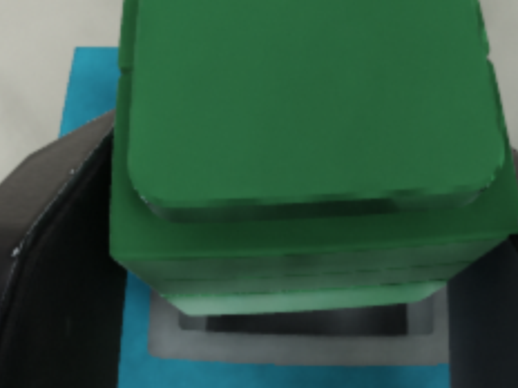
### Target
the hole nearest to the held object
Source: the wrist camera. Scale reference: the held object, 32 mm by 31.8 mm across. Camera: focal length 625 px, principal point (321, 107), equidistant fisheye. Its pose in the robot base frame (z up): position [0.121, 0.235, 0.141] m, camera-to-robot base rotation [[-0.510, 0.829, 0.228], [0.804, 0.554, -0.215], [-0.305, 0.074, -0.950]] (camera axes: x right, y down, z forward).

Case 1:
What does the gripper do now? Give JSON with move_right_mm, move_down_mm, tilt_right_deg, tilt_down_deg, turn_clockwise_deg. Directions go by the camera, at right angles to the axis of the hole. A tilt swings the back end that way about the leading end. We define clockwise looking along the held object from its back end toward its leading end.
{"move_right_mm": 1.5, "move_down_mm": 0.1, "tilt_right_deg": -2, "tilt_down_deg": 2, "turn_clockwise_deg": 5}
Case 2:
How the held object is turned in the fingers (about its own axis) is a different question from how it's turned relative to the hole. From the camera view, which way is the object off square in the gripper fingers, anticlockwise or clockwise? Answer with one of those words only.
anticlockwise
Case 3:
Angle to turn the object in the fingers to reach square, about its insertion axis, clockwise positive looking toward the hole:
+6°
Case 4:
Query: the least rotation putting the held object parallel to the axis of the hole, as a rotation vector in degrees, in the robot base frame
[0, 3, 0]
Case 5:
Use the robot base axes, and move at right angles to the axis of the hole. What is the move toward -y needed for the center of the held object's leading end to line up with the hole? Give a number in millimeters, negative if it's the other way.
-1.3
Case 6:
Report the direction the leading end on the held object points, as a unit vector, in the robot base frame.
[0.59, -0.01, -0.81]
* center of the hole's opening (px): (308, 211)
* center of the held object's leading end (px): (297, 196)
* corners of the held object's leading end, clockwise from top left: (183, 98), (396, 89), (423, 301), (184, 315)
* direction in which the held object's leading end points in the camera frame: [-0.06, 0.42, 0.91]
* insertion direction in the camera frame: [-0.02, 0.38, 0.92]
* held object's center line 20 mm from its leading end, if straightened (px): (294, 150)
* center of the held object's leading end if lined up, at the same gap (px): (308, 197)
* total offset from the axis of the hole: 1.5 mm
